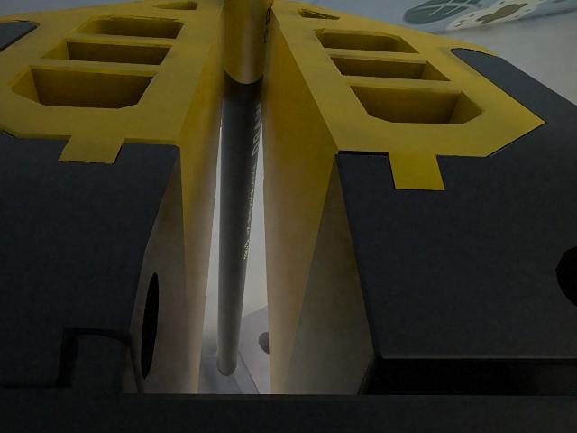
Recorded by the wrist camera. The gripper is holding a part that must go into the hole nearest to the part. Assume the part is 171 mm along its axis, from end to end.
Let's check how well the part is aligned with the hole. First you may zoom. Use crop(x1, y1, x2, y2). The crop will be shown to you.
crop(160, 273, 320, 433)
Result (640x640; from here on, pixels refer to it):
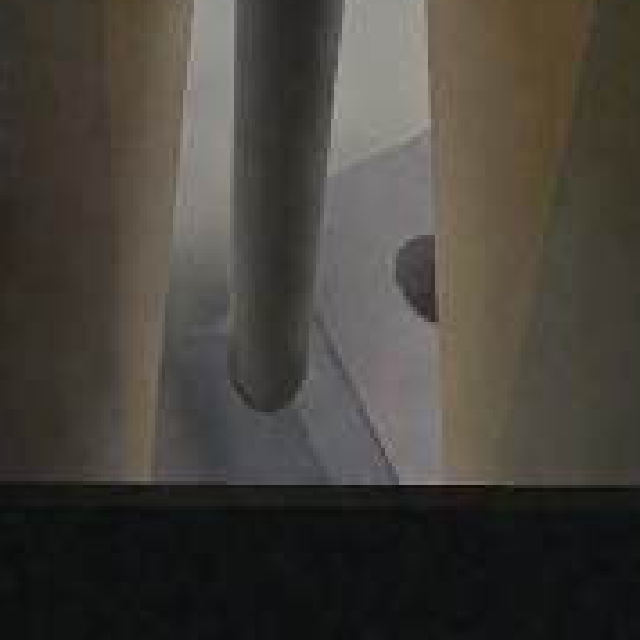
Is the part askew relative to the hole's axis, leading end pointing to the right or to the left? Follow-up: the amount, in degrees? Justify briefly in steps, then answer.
Leading end at (267, 371)
50 mm back along its center line: (281, 151)
If it were straight, that would be at (276, 152)
The difference has a component of 5.0 px to the right
At about 13.58 px/mm, that's 5.0 / 13.58 = 0.4 mm
Its back end leans asin(0.4 / 50) = 0° that way
Final answer: 0°
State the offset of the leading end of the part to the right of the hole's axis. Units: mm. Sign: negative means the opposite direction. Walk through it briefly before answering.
Leading end at (267, 371), hole at (442, 275)
Gap along the axis ≈ 8.2 mm
Pushed straight in, it lands at (266, 400)
Its miss has a component of 158.9 px to the left
Scale that way ≈ 10.52 px/mm
Offset = 158.9 / 10.52 = 15.1 mm
Final answer: -15.1
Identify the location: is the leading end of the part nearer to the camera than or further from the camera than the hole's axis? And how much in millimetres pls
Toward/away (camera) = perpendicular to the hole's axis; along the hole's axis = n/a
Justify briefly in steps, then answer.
Leading end at (267, 371), hole at (442, 275)
Gap along the axis ≈ 8.2 mm
Pushed straight in, it lands at (266, 400)
Its miss has a component of 144.8 px nearer to the camera
Scale that way ≈ 10.25 px/mm
Offset = 144.8 / 10.25 = 14.1 mm
Final answer: Nearer, 14.1 mm
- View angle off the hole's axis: 21°
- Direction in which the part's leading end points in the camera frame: [-0.10, 0.53, 0.84]
